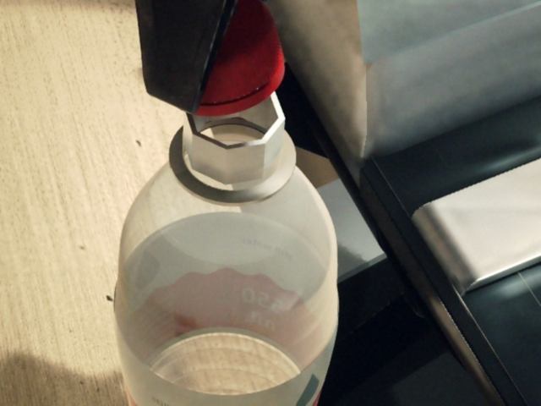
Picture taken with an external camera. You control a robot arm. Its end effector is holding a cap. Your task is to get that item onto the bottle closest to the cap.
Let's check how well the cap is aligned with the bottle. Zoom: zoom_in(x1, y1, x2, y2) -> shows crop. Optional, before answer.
zoom_in(140, 10, 330, 200)
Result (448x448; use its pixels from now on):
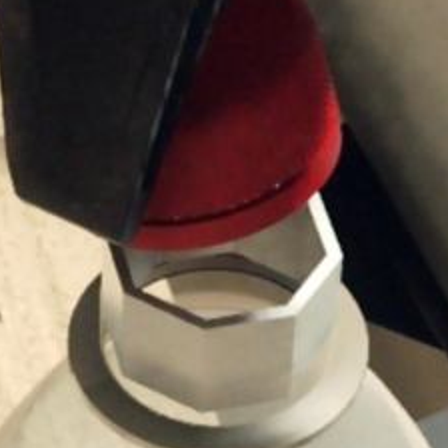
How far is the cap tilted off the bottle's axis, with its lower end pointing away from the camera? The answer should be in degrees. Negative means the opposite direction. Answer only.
-7
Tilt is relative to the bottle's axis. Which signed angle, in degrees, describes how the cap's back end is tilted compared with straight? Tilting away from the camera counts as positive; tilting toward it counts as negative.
+7°
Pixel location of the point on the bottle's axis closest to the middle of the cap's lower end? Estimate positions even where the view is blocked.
(222, 192)
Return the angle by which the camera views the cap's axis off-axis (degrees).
53
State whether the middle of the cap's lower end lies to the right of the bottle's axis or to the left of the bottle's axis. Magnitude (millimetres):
2.7 mm left
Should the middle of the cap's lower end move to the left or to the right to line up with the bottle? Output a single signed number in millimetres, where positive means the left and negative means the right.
-2.7
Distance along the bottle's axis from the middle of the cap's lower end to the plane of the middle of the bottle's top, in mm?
7.3 mm
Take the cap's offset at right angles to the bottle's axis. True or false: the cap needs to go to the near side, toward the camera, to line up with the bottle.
True
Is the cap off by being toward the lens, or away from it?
Away from the lens, 5.2 mm.
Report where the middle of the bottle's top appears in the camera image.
(221, 240)
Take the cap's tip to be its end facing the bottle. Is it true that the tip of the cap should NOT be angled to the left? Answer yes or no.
no
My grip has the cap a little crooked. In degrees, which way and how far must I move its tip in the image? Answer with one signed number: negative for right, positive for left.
12°
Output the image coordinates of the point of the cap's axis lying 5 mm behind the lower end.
(189, 119)
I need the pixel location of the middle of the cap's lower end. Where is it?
(197, 156)
